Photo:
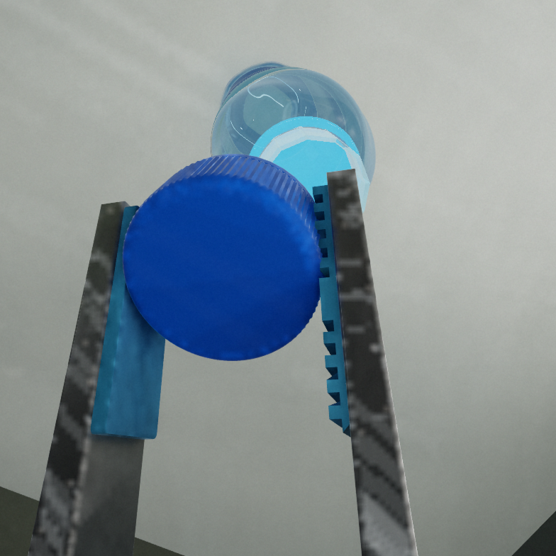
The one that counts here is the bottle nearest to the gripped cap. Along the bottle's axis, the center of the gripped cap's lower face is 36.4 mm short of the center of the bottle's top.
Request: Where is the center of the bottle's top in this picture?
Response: (313, 191)
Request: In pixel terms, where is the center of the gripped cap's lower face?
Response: (238, 236)
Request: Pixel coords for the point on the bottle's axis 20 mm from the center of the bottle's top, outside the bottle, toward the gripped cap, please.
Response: (325, 212)
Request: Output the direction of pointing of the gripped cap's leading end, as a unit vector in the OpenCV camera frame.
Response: [0.16, -0.31, 0.94]
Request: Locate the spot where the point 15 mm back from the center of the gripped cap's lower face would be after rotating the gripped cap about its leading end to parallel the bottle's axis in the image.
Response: (239, 264)
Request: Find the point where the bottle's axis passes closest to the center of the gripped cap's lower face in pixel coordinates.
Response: (337, 235)
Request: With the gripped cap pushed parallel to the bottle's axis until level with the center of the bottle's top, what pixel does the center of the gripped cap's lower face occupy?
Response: (237, 192)
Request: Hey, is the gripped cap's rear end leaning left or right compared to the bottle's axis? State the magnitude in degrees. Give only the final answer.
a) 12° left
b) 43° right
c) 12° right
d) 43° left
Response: a
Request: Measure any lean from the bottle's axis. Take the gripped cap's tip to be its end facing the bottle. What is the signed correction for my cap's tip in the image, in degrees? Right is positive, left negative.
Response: -12°
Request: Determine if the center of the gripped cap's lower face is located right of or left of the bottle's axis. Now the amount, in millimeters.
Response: 23 mm left
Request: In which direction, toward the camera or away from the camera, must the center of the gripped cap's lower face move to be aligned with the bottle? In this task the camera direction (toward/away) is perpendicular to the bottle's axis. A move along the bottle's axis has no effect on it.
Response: away
